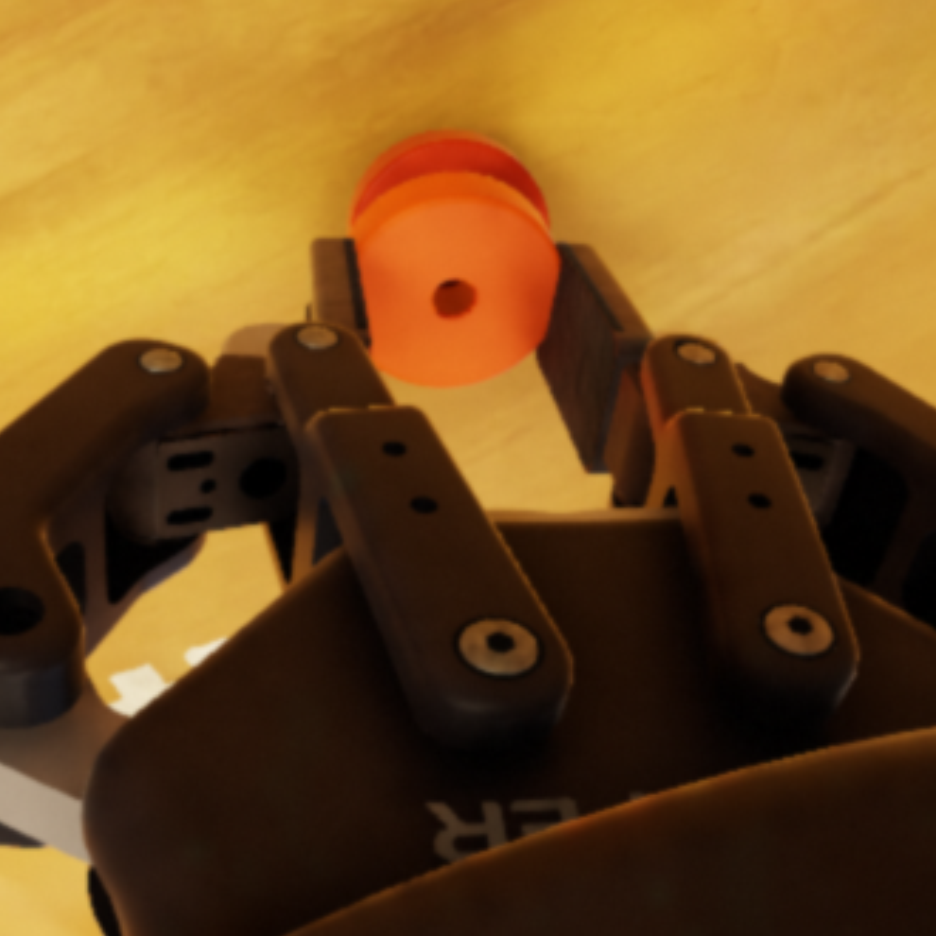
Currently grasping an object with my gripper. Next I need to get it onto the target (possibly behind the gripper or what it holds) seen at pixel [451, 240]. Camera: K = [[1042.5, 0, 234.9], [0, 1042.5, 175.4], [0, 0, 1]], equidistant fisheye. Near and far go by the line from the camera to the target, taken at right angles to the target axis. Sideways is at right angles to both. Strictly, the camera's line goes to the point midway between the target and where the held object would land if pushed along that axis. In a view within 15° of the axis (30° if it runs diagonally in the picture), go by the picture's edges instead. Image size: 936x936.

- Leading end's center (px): (446, 268)
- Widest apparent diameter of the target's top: 205 px
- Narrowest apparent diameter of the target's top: 190 px
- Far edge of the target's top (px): (487, 325)
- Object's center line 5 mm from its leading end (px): (450, 283)
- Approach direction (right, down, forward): [0.05, -0.27, 0.96]
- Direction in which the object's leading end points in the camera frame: [0.05, -0.42, 0.91]
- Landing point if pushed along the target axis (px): (437, 246)
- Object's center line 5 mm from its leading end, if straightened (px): (450, 279)
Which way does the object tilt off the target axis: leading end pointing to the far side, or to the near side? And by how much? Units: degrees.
8° to the near side
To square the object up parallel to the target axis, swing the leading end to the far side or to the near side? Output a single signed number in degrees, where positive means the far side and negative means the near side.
+8
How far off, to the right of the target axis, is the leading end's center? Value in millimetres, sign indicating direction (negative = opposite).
-2.8
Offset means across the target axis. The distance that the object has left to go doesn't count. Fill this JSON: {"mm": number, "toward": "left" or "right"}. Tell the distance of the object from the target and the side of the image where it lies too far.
{"mm": 2.8, "toward": "left"}
